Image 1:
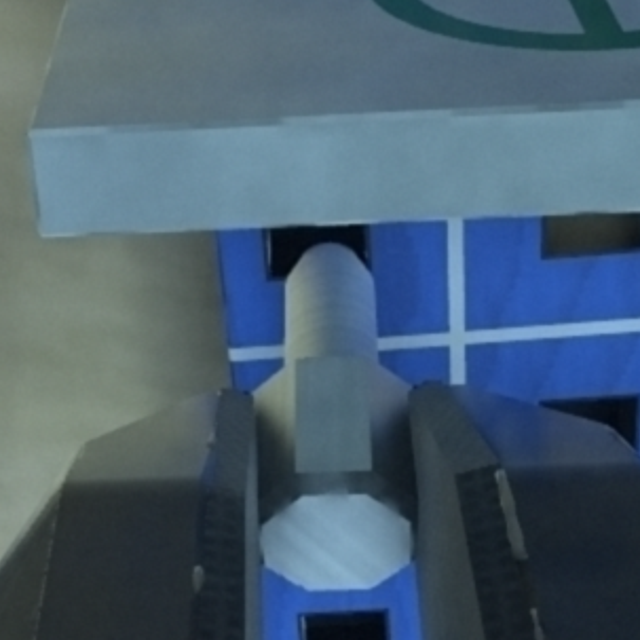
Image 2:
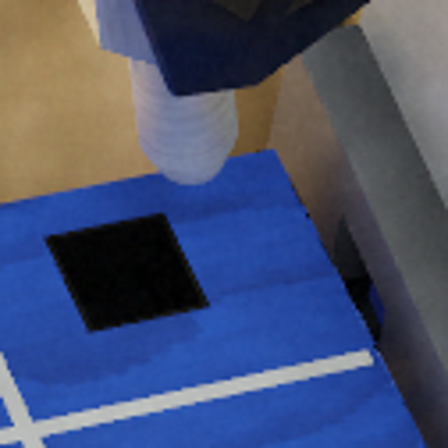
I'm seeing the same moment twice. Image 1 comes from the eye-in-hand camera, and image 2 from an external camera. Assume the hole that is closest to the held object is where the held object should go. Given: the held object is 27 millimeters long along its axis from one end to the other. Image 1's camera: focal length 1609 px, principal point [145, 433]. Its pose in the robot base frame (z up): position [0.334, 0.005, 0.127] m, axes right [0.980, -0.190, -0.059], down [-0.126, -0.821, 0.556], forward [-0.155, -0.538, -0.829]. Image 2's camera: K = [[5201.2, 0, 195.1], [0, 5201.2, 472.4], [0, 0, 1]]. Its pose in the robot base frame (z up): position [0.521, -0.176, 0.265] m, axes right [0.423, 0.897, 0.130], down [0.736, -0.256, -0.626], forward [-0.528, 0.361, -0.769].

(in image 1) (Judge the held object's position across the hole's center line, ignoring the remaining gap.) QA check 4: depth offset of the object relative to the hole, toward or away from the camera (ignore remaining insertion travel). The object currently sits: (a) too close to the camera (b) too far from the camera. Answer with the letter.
a

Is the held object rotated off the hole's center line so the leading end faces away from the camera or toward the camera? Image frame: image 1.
Toward

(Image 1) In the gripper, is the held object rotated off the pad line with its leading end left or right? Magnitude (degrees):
2 degrees right

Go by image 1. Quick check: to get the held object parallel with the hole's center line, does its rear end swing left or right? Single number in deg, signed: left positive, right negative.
-2

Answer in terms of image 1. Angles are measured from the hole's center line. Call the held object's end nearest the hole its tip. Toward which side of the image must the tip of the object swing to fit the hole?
Left

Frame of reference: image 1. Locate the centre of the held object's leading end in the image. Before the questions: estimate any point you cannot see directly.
[328, 262]

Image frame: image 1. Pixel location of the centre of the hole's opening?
[315, 230]

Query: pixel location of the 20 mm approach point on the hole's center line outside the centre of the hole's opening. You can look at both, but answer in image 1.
[323, 360]

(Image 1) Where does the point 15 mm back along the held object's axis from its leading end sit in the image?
[332, 406]

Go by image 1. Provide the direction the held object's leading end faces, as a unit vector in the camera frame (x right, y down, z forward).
[0.06, -0.72, 0.70]

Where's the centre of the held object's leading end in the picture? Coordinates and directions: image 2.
[191, 162]

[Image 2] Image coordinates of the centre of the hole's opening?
[126, 272]

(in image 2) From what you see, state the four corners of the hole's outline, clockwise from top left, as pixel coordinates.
[50, 239], [160, 217], [203, 304], [91, 328]

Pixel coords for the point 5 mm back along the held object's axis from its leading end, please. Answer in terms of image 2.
[185, 111]

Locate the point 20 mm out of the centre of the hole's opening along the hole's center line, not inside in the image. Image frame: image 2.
[165, 62]

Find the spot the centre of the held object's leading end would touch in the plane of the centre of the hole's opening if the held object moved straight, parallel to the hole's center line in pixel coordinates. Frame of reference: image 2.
[170, 273]

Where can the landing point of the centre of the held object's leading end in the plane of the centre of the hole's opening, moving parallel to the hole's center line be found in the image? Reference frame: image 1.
[324, 198]
